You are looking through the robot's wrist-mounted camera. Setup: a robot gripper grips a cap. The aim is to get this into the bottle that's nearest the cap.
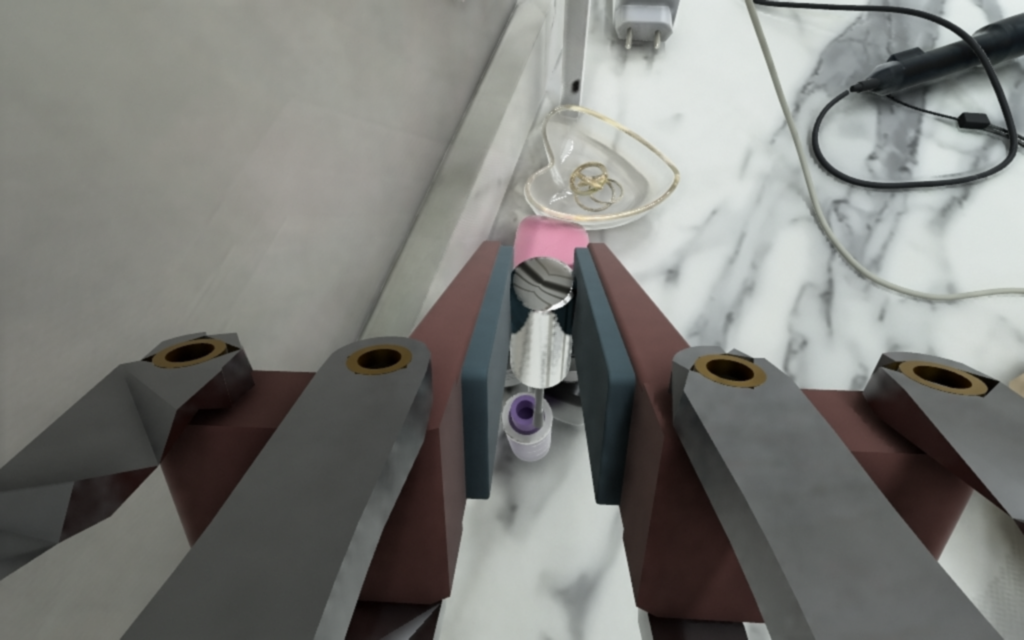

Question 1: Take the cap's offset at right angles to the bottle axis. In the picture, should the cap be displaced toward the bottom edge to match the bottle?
No
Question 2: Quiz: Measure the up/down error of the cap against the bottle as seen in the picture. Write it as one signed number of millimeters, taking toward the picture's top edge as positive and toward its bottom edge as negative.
-5.4 mm
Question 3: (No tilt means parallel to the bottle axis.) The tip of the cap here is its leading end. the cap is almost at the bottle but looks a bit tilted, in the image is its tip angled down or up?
its tip is angled down.
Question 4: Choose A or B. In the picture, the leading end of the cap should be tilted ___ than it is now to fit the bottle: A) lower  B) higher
B
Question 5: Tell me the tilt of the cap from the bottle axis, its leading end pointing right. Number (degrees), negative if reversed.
-1.6
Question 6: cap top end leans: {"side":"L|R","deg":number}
{"side":"R","deg":1.6}
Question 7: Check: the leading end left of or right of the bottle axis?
right
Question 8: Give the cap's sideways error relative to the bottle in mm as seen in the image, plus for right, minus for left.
+4.5 mm
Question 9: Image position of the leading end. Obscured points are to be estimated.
(538, 423)
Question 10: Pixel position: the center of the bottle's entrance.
(525, 409)
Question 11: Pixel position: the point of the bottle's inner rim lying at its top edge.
(525, 400)
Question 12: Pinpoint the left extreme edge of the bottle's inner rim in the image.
(515, 409)
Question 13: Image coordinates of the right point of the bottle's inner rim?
(535, 409)
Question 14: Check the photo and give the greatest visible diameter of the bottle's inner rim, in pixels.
20
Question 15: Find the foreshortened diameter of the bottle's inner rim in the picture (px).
19
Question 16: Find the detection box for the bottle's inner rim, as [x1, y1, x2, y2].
[515, 400, 535, 419]
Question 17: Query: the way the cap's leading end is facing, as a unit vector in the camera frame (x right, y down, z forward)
[0.04, 0.54, 0.84]
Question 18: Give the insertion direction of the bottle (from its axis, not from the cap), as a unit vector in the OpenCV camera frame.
[0.06, 0.42, 0.91]
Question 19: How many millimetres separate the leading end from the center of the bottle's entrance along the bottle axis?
Hard to tell when looking along the axis: roughly 0 to 11 mm. A side view would settle it.
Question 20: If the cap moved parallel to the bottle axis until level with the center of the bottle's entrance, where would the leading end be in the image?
(538, 424)
